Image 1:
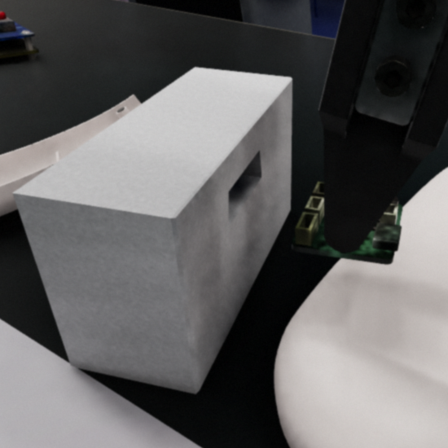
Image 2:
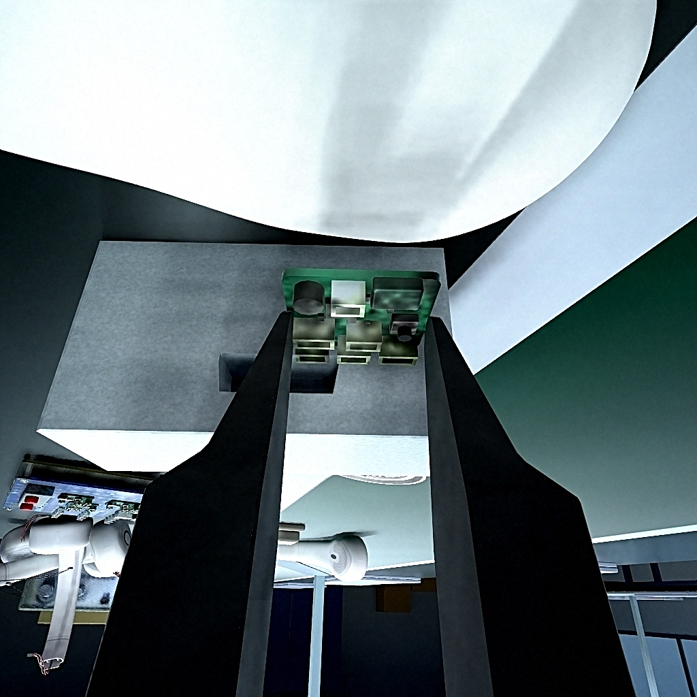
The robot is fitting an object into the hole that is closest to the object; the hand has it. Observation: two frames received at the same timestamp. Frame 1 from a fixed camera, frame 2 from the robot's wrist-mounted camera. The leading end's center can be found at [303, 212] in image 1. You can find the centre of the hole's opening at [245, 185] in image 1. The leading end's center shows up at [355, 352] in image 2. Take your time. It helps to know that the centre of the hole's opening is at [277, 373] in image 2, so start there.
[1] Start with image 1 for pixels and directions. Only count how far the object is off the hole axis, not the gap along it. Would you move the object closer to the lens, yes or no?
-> No

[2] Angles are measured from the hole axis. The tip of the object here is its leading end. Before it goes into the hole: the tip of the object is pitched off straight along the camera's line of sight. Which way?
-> Away from the lens

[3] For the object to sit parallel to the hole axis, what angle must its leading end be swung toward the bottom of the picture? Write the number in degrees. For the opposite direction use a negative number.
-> -1

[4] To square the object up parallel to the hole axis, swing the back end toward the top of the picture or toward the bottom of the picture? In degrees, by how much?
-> 1° down
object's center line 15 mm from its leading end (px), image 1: [365, 220]
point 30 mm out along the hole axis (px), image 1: [350, 200]
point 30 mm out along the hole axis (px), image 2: [258, 301]
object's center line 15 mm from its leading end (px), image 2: [359, 313]
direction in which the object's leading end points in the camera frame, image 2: [-0.03, 0.44, 0.90]
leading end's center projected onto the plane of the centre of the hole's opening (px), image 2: [353, 394]
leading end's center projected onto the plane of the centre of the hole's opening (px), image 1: [221, 200]

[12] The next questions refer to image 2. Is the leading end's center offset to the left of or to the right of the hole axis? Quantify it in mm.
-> 16.7 mm right

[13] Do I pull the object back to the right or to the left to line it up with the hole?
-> left
